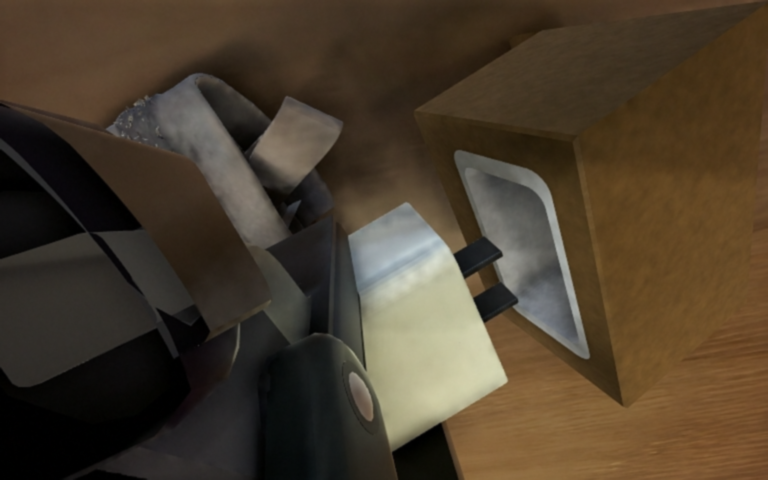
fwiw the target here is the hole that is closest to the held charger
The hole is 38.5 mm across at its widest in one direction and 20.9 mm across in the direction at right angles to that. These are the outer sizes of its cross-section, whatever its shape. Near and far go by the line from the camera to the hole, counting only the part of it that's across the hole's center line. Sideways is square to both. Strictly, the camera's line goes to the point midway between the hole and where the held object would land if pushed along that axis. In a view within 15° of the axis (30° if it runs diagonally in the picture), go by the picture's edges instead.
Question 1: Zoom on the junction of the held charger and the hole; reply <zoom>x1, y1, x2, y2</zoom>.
<zoom>290, 70, 700, 480</zoom>
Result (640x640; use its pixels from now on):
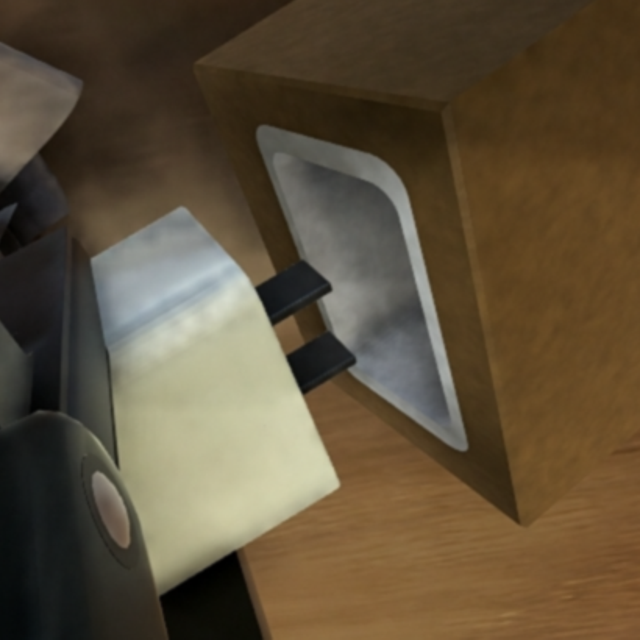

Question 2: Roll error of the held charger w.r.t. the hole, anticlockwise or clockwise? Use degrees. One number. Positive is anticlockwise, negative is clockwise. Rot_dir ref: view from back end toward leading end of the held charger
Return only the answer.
-3

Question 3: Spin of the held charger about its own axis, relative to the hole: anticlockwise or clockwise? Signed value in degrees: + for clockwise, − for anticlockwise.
3

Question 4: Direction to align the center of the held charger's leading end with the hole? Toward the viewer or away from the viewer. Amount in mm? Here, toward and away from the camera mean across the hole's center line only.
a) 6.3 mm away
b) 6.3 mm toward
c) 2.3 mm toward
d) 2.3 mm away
d

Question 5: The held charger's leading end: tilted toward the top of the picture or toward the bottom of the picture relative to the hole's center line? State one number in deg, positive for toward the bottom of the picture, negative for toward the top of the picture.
6

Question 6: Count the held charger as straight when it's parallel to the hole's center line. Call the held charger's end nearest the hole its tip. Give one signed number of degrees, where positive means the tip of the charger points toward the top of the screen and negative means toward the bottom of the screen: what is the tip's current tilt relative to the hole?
-6

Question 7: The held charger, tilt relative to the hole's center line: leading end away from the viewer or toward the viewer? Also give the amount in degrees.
Toward, 6 deg

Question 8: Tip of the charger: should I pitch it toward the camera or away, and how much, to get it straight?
Away, 6°

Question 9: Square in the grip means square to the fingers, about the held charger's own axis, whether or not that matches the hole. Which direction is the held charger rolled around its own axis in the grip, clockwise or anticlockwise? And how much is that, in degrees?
Clockwise, 8 deg

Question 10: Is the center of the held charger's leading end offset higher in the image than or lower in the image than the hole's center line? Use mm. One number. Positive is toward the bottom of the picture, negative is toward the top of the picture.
-0.5

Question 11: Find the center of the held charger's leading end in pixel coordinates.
(331, 311)

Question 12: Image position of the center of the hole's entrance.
(362, 294)

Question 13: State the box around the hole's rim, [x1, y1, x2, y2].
[266, 147, 455, 436]

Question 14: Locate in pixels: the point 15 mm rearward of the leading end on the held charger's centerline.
(224, 375)

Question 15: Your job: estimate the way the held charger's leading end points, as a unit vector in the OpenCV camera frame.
[0.86, -0.51, 0.04]

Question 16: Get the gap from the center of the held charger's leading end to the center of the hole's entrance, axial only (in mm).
5.5 mm

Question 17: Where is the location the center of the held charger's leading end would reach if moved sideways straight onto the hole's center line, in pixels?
(328, 319)

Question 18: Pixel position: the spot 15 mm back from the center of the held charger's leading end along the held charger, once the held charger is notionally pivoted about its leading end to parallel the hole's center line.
(232, 384)

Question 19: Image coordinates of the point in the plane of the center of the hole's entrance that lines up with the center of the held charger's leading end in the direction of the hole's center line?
(365, 285)
